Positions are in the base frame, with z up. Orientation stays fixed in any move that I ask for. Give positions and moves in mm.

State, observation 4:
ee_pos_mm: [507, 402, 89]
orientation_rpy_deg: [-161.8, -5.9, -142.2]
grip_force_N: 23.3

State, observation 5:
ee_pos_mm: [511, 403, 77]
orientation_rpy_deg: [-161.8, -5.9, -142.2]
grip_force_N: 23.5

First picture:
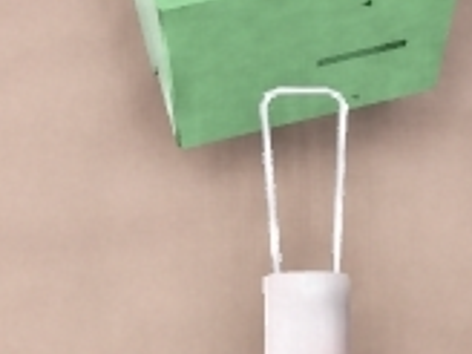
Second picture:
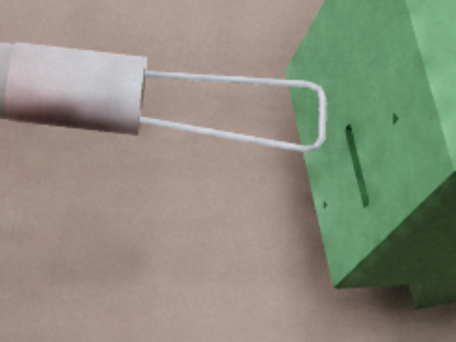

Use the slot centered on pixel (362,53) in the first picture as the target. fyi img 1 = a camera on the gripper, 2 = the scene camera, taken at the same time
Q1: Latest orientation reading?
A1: [-161.8, -5.9, -142.2]
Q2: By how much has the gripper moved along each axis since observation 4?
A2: [4, 1, -12]
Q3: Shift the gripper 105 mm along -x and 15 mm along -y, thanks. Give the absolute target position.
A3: [406, 388, 77]
